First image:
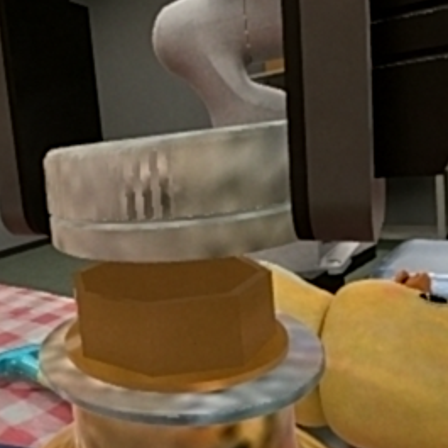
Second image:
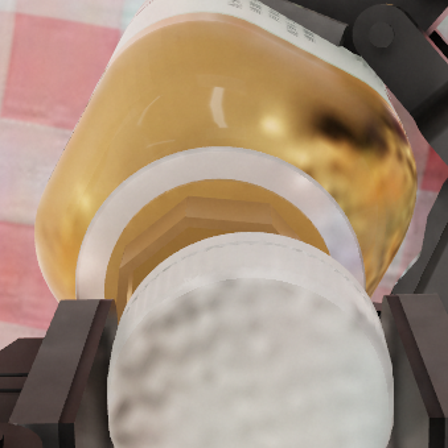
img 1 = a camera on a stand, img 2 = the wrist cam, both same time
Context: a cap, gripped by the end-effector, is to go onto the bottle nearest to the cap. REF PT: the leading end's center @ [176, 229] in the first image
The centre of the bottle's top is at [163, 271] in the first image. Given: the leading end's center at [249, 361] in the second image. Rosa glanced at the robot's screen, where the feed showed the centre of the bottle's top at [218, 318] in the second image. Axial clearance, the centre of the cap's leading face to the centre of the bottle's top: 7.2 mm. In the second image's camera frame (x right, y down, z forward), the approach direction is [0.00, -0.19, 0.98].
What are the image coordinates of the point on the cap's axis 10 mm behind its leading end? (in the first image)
[170, 159]
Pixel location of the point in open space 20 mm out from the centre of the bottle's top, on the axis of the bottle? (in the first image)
[149, 142]
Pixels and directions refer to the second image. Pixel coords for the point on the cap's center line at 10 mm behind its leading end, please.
[250, 395]
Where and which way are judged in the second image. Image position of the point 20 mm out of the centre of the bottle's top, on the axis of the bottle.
[214, 383]
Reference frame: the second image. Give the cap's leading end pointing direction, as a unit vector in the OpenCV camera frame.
[0.00, -0.19, 0.98]
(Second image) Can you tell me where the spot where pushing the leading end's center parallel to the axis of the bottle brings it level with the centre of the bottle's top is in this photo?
[249, 338]
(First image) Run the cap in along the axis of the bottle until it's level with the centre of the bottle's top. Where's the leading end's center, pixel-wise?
[181, 278]
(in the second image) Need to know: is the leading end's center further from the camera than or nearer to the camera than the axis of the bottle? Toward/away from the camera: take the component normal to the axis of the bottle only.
Further
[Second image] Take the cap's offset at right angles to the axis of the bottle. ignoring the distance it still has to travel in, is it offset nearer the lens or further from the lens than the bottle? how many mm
further from the lens, 2.8 mm
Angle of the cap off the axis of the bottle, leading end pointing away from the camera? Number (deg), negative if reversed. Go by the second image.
-0.2
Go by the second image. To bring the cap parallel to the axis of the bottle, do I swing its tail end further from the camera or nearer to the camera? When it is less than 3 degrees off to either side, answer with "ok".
ok
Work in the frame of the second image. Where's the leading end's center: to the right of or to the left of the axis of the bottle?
Right
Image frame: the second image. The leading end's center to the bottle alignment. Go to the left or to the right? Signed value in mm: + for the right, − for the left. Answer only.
-4.4
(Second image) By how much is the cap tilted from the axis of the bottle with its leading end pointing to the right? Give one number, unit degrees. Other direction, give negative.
-0.4
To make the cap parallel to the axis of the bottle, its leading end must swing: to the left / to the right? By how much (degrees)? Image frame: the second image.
Right, 0.4 degrees
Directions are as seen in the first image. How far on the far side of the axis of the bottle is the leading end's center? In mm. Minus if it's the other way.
-4.5
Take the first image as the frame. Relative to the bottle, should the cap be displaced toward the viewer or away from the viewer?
Away from the viewer
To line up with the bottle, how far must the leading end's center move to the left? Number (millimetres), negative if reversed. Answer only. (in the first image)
2.6
